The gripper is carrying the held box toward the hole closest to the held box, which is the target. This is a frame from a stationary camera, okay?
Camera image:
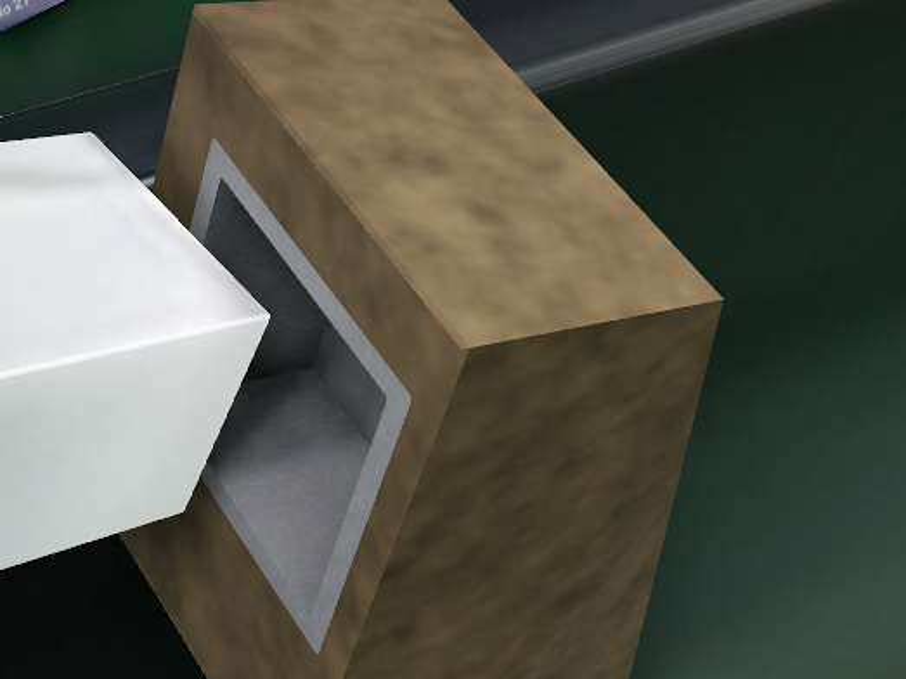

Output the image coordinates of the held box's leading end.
[137, 323]
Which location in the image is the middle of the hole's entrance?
[265, 397]
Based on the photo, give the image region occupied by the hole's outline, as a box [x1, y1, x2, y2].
[164, 176, 387, 616]
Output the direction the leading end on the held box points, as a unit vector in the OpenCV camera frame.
[0.61, -0.20, 0.76]
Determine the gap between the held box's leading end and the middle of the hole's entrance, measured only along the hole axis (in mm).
8.2 mm
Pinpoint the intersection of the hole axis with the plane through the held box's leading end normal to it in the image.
[220, 406]
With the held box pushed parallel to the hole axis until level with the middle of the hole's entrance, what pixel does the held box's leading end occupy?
[180, 316]
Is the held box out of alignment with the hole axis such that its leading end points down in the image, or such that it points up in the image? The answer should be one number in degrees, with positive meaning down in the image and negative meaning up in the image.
-3
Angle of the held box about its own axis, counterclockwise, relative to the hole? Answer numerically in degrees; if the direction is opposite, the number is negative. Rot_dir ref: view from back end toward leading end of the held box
-1
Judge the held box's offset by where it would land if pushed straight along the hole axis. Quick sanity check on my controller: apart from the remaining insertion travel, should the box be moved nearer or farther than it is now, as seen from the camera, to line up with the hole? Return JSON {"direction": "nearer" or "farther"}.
{"direction": "nearer"}
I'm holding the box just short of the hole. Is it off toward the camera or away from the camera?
It's off away from the camera.
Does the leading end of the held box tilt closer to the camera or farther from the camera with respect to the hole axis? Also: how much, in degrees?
Farther, 13°
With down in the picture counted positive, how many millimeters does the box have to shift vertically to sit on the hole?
15.6 mm
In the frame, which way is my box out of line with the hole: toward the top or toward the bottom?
top
